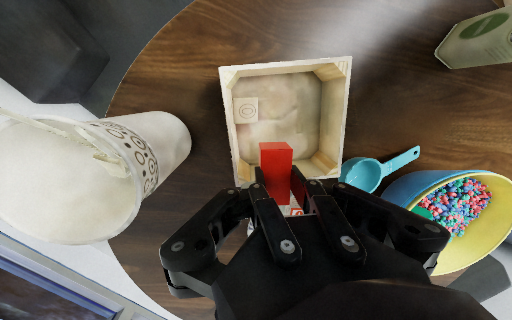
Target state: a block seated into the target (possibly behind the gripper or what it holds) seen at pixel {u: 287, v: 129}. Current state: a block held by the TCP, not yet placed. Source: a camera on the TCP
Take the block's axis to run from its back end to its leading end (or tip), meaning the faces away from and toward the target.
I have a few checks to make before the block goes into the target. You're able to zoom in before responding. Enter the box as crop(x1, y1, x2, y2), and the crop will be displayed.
crop(110, 0, 400, 290)
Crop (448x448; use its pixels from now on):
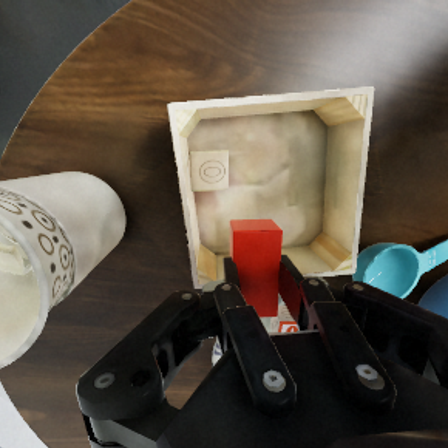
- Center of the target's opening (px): (273, 199)
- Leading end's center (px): (250, 259)
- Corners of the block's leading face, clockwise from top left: (229, 219), (272, 218), (268, 295), (230, 297)
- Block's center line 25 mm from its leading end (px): (256, 274)
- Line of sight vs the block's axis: 24 deg
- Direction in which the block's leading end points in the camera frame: [-0.07, -0.34, 0.94]
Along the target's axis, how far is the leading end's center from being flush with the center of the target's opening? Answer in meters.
Hard to tell at this size: roughly 0.0080 to 0.0280 m. A closer look would help.
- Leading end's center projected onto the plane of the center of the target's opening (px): (247, 252)
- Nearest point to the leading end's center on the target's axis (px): (278, 203)
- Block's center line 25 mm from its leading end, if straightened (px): (255, 275)
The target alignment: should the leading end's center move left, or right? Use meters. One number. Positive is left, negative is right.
-0.0175
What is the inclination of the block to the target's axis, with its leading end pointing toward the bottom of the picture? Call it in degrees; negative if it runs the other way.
1
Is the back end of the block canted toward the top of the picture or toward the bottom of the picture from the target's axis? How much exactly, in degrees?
Up, 1 deg
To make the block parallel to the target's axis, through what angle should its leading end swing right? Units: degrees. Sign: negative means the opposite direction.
1
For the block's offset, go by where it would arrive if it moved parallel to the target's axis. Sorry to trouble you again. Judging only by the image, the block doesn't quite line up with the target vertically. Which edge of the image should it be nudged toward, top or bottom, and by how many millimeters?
Top, 40.1 mm
